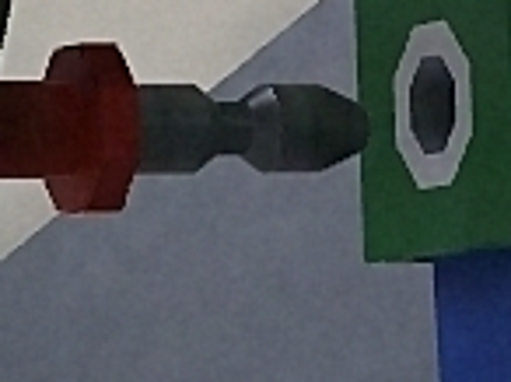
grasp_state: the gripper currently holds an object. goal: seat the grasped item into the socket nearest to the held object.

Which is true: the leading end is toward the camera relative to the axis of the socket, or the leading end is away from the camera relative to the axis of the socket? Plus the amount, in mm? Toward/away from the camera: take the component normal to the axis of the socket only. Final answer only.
0 mm

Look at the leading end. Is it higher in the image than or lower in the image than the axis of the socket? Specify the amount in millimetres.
lower, 2 mm

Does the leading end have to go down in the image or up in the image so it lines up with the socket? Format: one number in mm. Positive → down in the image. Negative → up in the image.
-2
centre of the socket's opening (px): [433, 104]
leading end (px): [363, 128]
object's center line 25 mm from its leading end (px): [16, 129]
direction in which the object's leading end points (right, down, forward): [0.91, 0.02, 0.41]
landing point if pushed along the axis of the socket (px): [432, 128]
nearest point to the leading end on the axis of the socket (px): [364, 103]
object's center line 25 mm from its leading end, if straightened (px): [19, 125]
